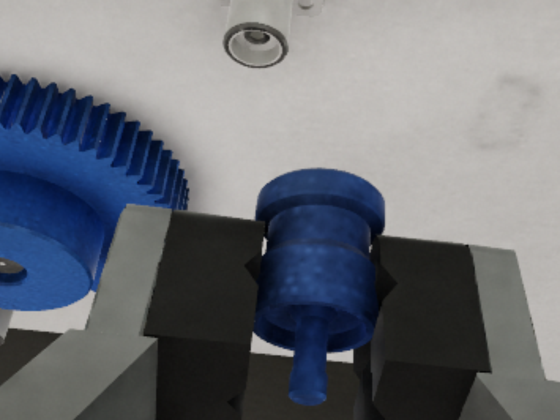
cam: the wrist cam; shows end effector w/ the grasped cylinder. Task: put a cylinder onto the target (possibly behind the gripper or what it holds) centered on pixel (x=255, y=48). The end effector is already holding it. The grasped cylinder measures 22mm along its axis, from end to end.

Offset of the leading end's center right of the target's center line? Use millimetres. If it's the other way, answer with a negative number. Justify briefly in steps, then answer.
Leading end at [321, 201], target at [255, 48]
Gap along the axis ≈ 20.8 mm
Pushed straight on, it lands at [329, 63]
Its miss has a component of 75.9 px right
Scale that way ≈ 7.78 px/mm
Offset = 75.9 / 7.78 = 9.8 mm
=> +9.8

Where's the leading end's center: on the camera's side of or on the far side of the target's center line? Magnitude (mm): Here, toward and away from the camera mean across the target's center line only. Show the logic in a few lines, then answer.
Leading end at [321, 201], target at [255, 48]
Gap along the axis ≈ 20.8 mm
Pushed straight on, it lands at [329, 63]
Its miss has a component of 6.7 px away from the camera
Scale that way ≈ 5.19 px/mm
Offset = 6.7 / 5.19 = 1.3 mm
=> 1.3 mm to the far side

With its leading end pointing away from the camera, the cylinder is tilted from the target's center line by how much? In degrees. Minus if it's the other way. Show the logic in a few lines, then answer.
Leading end at [321, 201]
20 mm back along its center line: [310, 378]
If it were straight, that would be at [310, 378]
The difference has a component of 0.0 px away from the camera
At about 3.93 px/mm, that's 0.0 / 3.93 = 0.0 mm
Its back end leans asin(0.0 / 20) = 0° that way
=> 0

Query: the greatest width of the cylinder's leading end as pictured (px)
128

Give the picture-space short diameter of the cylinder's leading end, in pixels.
68

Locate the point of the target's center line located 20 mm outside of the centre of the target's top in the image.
[235, 180]

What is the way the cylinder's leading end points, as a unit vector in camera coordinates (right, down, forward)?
[0.05, -0.75, 0.66]

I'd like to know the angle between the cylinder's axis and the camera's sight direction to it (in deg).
58

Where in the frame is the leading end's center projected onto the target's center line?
[235, 186]
